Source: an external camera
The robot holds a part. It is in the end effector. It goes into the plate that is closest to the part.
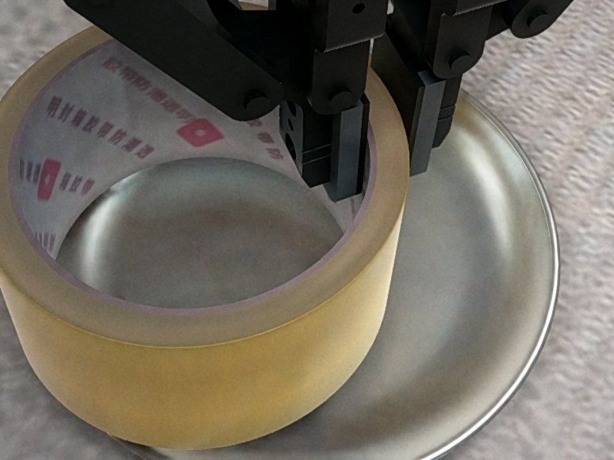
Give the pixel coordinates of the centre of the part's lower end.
[205, 275]

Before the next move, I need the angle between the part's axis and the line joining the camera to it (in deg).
30°

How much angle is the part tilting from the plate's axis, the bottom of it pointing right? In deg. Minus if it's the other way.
-1

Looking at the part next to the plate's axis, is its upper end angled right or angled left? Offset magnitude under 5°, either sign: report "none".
none

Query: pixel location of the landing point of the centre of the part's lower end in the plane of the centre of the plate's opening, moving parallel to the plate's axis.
[206, 281]

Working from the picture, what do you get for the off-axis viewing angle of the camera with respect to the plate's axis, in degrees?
31°

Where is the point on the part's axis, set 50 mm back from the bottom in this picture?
[196, 159]

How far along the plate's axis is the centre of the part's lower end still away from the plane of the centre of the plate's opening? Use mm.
3.2 mm

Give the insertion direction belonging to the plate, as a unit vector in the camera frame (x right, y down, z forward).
[-0.08, 0.58, 0.81]

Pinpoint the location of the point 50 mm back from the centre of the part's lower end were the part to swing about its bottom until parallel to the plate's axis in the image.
[192, 161]

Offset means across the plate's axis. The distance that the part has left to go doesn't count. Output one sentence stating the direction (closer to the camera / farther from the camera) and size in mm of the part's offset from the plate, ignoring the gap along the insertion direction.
The part is 12.2 mm closer to the camera.

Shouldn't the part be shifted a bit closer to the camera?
No

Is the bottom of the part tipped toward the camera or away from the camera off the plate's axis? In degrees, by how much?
Toward, 1°

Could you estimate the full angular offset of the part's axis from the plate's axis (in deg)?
1°
